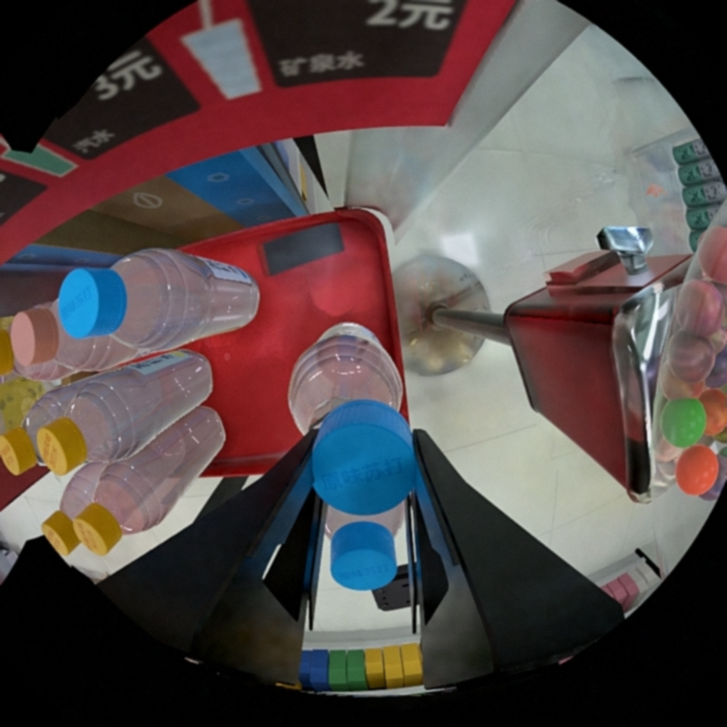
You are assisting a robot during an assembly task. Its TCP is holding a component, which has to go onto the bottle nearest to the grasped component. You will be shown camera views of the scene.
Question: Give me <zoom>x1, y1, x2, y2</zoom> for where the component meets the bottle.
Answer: <zoom>290, 370, 470, 550</zoom>
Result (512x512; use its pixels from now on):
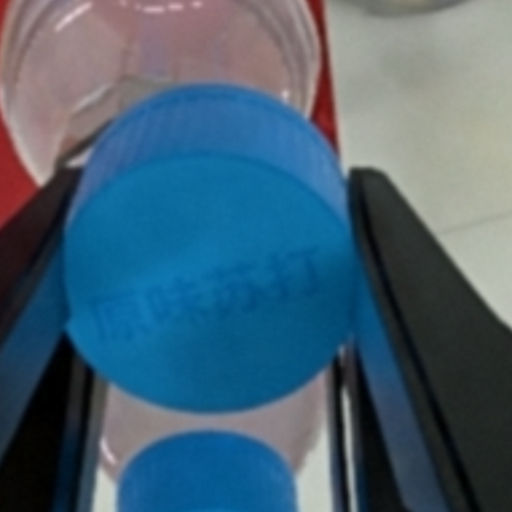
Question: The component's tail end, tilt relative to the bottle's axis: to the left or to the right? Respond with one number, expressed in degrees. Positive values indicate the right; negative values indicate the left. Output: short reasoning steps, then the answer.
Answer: Leading end at [212, 212]
10 mm back along its center line: [209, 252]
If it were straight, that would be at [215, 253]
The difference has a component of 6.1 px to the left
At about 9.53 px/mm, that's 6.1 / 9.53 = 0.6 mm
Its tail end leans asin(0.6 / 10) = 3° that way, so its leading end points to the right
Answer: -3
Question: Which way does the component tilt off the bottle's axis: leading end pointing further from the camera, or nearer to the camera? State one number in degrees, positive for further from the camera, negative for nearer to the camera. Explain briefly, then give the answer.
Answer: If it were straight, the component would be seen about 26° from end-on
It's seen about 25° from end-on
Its tail end leans 26 - 25 = 1° nearer to the camera, so its leading end points further from the camera
Answer: 1
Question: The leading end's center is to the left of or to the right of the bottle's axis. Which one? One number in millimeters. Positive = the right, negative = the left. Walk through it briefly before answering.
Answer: Leading end at [212, 212], bottle at [145, 209]
Gap along the axis ≈ 8.3 mm
Pushed straight on, it lands at [210, 183]
Its miss has a component of 64.3 px to the right
Scale that way ≈ 8.05 px/mm
Offset = 64.3 / 8.05 = 8.0 mm
Answer: 8.0
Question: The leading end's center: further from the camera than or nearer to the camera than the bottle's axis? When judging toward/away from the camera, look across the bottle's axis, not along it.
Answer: nearer
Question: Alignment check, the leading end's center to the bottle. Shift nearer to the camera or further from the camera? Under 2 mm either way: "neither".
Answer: further
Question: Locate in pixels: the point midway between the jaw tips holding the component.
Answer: [212, 215]
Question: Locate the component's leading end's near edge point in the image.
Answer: [214, 82]
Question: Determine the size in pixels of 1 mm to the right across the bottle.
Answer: 8.0
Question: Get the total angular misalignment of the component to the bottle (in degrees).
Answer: 4
